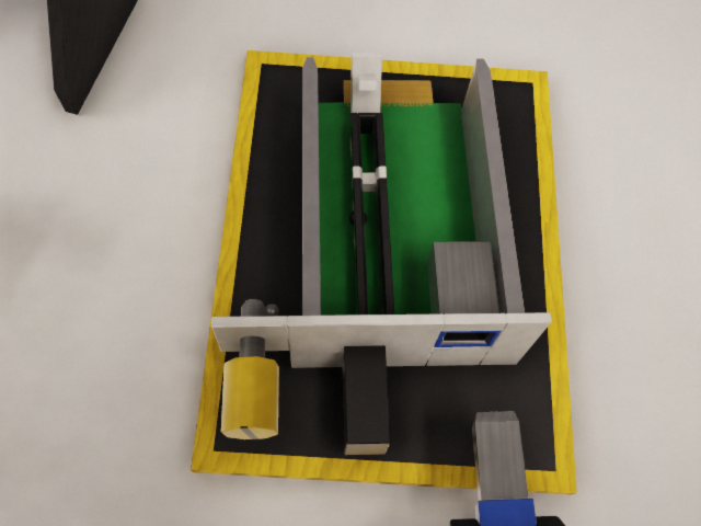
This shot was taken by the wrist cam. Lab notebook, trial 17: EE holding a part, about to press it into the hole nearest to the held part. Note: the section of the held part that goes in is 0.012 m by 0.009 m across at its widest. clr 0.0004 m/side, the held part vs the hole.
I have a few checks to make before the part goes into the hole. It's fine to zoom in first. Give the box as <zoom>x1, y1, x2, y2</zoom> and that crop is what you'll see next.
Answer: <zoom>280, 186, 620, 526</zoom>
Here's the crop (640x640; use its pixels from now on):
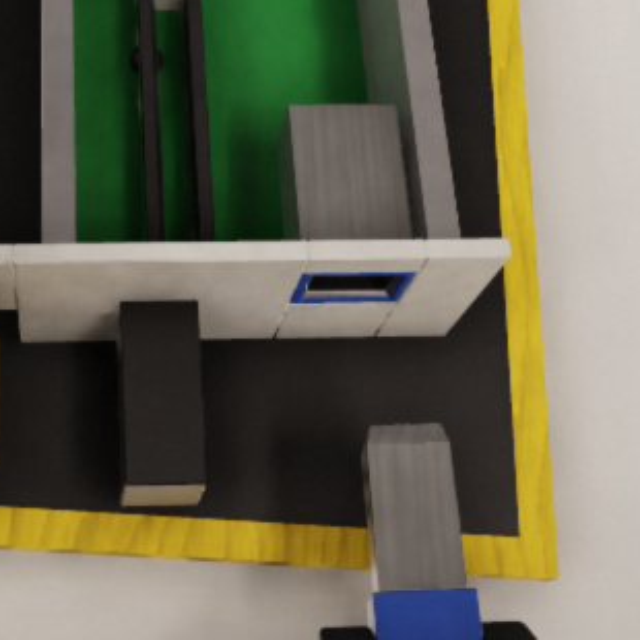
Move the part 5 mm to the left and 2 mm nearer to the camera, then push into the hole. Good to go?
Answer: Not yet. Turn the part 8° clockwise, as seen from its tail end. Then make that move, and slide it straight in.
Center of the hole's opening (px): (351, 288)
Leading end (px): (402, 429)
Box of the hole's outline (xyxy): [302, 276, 403, 300]
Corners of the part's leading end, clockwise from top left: (365, 425), (443, 421), (437, 434), (362, 437)
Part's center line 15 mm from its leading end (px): (413, 535)
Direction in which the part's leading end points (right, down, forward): [-0.02, -0.91, 0.42]
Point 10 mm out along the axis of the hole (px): (358, 352)
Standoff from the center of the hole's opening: 21 mm
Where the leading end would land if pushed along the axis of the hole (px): (386, 290)
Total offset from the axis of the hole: 6 mm
